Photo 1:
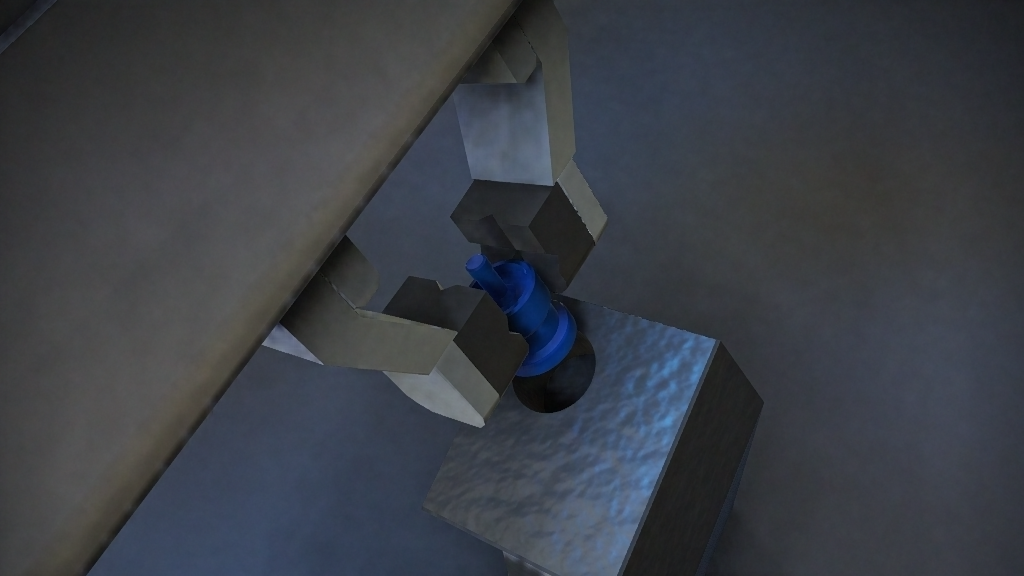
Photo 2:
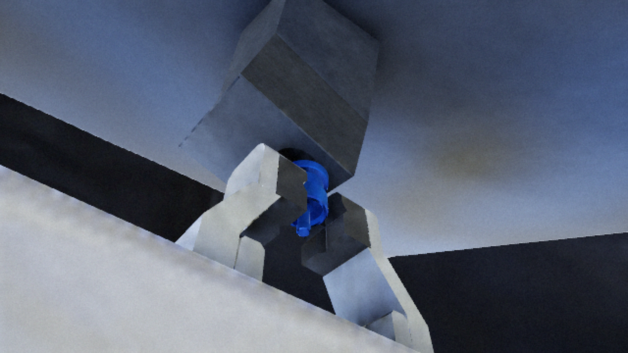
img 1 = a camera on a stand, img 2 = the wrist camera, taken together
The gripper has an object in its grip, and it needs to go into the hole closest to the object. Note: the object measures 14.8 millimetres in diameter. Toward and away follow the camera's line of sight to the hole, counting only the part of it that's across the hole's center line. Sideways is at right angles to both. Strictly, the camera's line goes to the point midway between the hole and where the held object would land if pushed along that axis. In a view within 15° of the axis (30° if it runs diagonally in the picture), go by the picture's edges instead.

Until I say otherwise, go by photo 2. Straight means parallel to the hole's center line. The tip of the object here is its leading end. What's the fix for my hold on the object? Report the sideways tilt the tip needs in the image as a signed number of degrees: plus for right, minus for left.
14°

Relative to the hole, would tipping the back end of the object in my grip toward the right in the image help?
No

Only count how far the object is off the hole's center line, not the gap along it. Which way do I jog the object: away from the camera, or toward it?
away

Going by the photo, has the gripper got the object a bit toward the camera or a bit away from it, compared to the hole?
A bit toward the camera, 1 mm.
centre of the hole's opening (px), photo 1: (552, 368)
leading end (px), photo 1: (539, 342)
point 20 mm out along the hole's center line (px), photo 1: (500, 323)
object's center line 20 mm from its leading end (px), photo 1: (483, 270)
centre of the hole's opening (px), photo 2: (295, 168)
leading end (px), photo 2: (304, 177)
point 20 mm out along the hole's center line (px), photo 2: (275, 213)
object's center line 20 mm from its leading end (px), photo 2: (303, 226)
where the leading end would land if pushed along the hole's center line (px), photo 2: (307, 170)
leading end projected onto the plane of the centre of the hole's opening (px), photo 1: (547, 349)

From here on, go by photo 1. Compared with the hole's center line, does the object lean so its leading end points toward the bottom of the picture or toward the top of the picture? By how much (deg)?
down, 8°

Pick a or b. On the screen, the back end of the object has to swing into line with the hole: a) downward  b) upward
a

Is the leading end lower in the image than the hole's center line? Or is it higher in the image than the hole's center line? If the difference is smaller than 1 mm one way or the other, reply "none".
higher

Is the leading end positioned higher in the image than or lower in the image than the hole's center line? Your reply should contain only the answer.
higher
